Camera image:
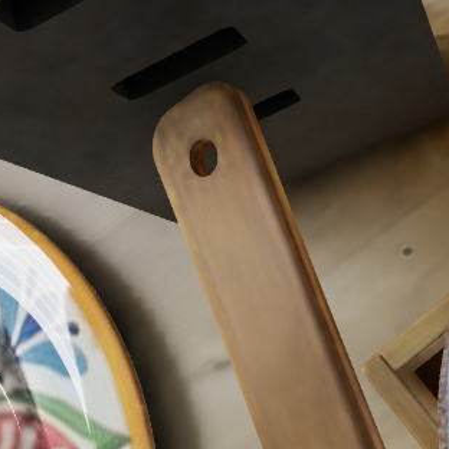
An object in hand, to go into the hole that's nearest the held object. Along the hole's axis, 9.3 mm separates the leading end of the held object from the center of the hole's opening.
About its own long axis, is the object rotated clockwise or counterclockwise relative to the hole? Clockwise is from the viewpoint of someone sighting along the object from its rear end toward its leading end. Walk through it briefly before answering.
Across its leading end, its midline runs from (159, 125) to (220, 78)
Matched to the hole, that would run from (153, 122) to (226, 81)
So it's rolled about 15° counterclockwise
Final answer: Counterclockwise
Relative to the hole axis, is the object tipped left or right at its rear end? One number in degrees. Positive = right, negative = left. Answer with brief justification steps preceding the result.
Leading end at (189, 102)
50 mm back along its center line: (265, 303)
If it were straight, that would be at (253, 309)
The difference has a component of 13.3 px right
At about 4.77 px/mm, that's 13.3 / 4.77 = 2.8 mm
Its rear end leans asin(2.8 / 50) = 3° that way, so its leading end points left
Final answer: 3
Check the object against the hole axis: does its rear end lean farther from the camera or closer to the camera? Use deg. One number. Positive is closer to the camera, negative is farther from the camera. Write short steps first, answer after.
If it were straight, the object would be seen about 64° from end-on
It's seen about 62° from end-on
Its rear end leans 64 - 62 = 2° closer to the camera, so its leading end points farther from the camera
Final answer: 2
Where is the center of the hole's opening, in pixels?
(178, 65)
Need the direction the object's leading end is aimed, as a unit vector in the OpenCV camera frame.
[-0.33, -0.89, 0.31]
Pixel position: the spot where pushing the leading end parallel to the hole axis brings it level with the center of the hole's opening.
(178, 67)
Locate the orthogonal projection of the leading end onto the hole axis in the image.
(189, 100)
